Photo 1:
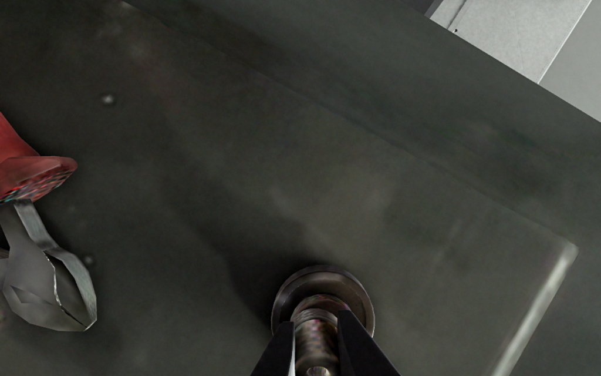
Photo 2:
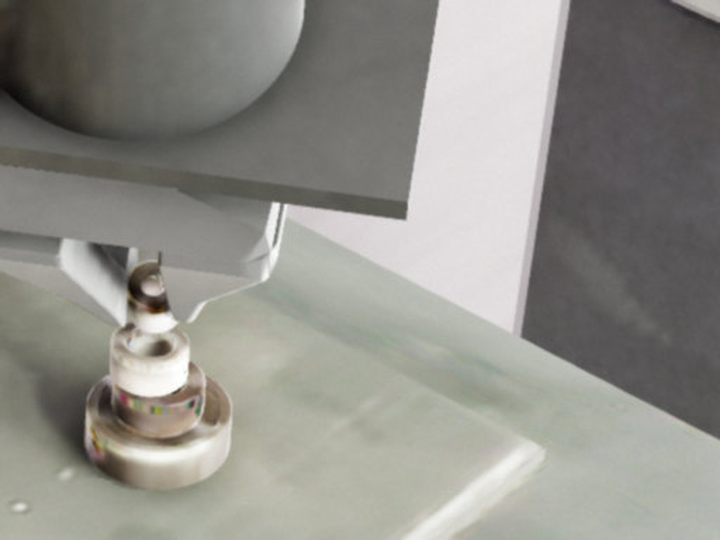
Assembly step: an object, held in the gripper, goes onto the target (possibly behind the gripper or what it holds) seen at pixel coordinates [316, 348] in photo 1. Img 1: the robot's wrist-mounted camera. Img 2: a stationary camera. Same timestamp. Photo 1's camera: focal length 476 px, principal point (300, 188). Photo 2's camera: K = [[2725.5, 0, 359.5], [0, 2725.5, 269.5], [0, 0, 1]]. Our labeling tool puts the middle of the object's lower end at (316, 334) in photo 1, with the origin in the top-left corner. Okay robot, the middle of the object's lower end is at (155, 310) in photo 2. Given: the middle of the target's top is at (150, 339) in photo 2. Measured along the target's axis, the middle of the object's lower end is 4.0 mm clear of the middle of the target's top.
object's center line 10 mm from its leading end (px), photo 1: (317, 367)
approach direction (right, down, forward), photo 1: [0.01, -0.02, 1.00]
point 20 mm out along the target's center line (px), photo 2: (154, 258)
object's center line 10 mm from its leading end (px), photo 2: (154, 286)
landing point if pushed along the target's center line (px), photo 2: (155, 326)
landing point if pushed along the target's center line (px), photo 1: (315, 329)
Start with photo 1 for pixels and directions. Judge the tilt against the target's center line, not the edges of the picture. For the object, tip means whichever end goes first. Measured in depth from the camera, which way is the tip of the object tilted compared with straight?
Toward the camera
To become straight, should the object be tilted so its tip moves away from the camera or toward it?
It should be tilted so its tip moves away from the camera.
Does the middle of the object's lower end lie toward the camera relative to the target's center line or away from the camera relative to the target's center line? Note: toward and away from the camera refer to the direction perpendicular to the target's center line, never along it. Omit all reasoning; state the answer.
toward
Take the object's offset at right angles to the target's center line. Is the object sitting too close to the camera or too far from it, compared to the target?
Too close
